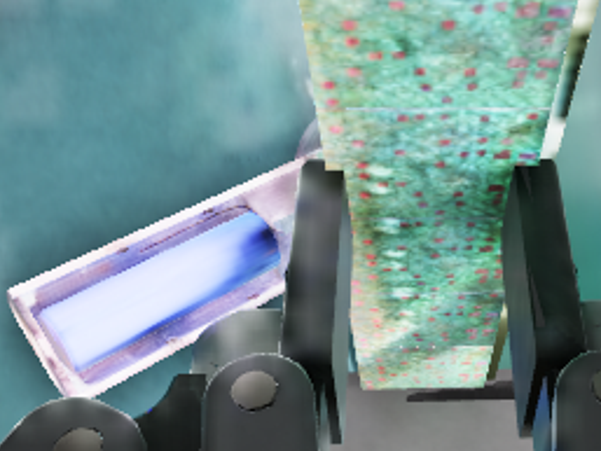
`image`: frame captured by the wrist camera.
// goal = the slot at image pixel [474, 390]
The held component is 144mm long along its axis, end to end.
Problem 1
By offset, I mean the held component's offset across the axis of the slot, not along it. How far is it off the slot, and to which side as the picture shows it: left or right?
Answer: 11.9 mm to the left
